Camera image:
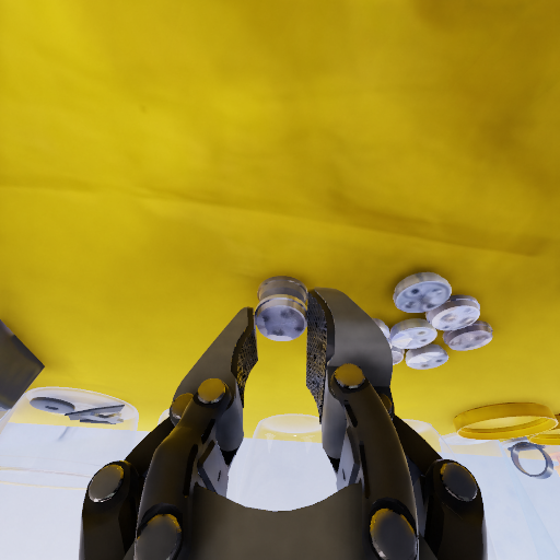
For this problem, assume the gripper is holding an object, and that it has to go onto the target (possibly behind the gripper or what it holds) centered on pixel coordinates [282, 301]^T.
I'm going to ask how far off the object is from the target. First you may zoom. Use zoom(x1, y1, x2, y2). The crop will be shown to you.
zoom(220, 250, 330, 360)
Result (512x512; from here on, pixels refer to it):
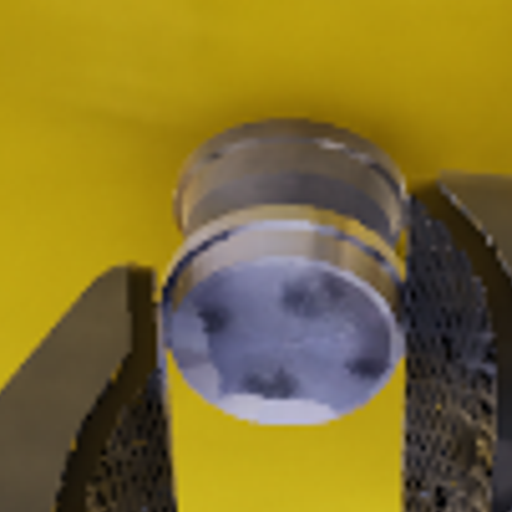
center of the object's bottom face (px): [286, 300]
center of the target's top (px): [289, 241]
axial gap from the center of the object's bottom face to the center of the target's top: 9.0 mm
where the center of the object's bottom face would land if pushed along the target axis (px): [288, 231]
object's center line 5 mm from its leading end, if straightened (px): [285, 341]

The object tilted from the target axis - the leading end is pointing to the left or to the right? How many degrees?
1° right

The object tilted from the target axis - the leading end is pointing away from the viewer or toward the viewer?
away

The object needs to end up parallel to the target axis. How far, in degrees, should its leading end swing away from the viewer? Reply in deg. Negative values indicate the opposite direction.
-12
